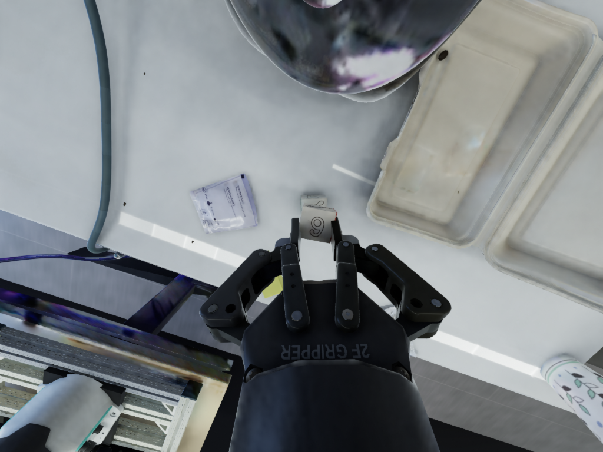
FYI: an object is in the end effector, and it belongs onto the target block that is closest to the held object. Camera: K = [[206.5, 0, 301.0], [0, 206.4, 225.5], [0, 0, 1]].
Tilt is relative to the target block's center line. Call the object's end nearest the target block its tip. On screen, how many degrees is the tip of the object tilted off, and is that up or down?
6°, down

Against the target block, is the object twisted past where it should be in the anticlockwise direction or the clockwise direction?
clockwise

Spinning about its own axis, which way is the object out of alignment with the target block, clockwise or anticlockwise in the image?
It's out clockwise.
